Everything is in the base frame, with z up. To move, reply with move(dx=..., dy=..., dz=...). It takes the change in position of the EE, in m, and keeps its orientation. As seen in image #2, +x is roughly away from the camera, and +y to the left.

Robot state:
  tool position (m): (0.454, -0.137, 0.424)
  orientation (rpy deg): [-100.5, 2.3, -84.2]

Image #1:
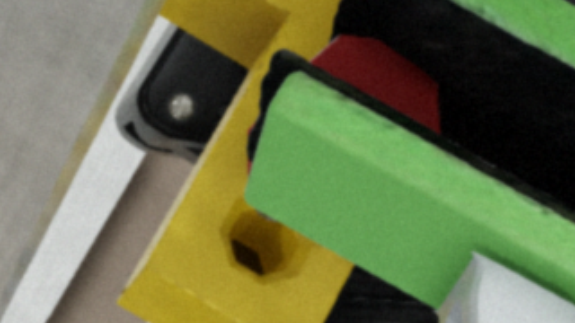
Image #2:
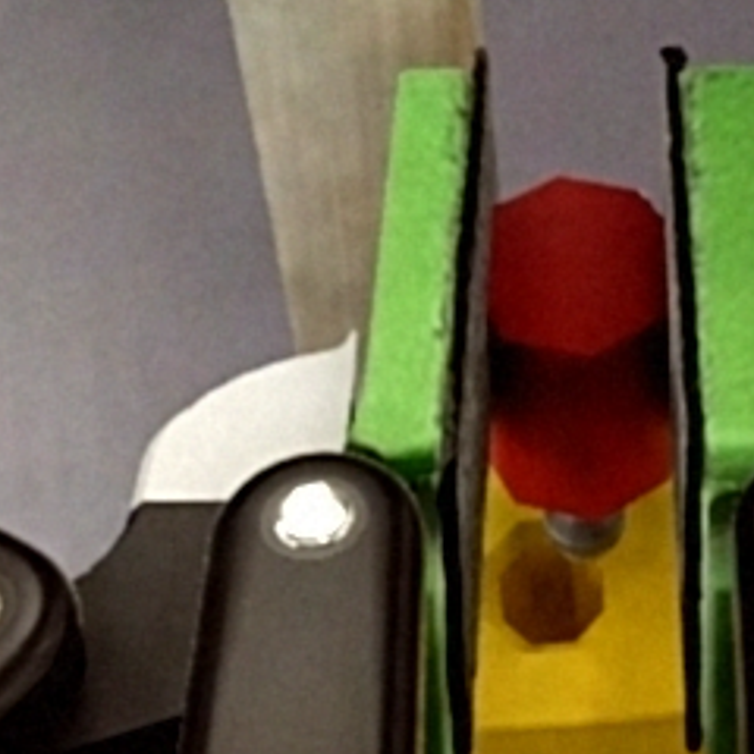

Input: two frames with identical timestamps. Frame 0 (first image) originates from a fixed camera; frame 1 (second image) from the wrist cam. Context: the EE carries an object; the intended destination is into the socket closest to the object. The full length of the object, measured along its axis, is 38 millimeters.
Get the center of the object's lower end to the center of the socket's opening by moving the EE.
move(dx=-0.003, dy=0.003, dz=-0.002)
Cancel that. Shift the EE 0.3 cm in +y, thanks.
move(dx=0.000, dy=0.003, dz=0.000)
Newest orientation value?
[-100.5, 2.3, -84.2]
